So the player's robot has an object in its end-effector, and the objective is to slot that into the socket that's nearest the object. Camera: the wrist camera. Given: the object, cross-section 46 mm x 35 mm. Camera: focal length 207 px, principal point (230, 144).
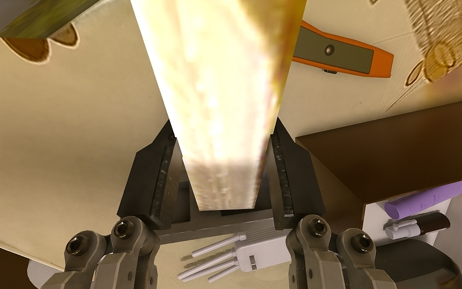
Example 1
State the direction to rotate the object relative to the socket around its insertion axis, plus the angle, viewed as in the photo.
counterclockwise, 6°
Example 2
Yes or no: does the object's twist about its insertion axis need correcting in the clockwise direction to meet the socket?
No
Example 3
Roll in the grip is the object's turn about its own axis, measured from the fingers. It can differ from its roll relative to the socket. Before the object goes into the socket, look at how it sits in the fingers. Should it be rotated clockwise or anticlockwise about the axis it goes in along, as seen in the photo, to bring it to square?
It should be rotated clockwise.
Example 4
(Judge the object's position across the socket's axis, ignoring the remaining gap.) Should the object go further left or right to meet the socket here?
right
